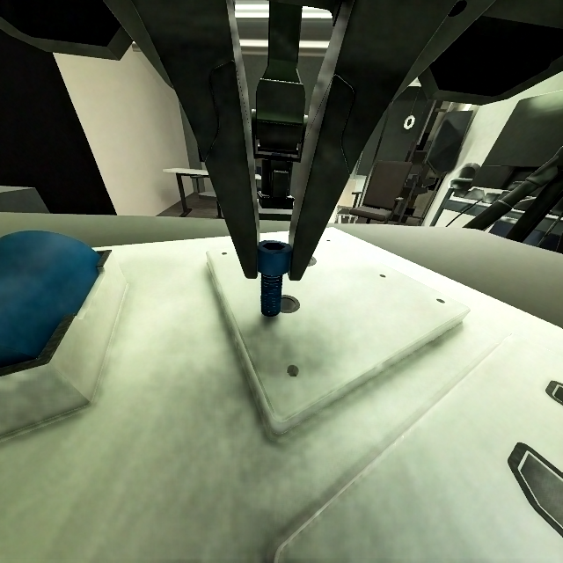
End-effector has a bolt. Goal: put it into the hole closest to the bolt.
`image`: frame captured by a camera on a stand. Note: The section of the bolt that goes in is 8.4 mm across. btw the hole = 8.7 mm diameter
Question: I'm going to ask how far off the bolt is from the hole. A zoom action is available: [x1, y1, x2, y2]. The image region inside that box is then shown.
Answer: [220, 230, 330, 340]
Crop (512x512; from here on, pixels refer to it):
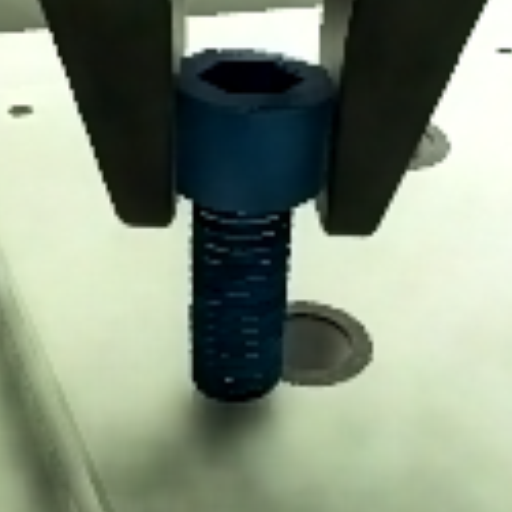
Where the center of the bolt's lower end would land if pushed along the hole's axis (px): [235, 381]
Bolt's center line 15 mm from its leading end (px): [244, 237]
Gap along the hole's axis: 0.7 mm
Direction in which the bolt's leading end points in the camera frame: [-0.08, 0.85, 0.53]
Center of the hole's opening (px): [307, 340]
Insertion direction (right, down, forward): [-0.08, 0.84, 0.54]
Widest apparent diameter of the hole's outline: 90 px
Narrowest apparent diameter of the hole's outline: 57 px
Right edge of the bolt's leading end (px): [281, 379]
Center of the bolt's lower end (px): [235, 375]
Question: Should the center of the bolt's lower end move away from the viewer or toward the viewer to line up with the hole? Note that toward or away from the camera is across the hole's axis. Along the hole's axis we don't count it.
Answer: Away
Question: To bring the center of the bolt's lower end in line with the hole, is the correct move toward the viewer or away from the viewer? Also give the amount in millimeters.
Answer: 6.7 mm away
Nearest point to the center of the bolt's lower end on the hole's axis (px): [307, 335]
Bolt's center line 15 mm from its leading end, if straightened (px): [244, 238]
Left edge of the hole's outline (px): [262, 336]
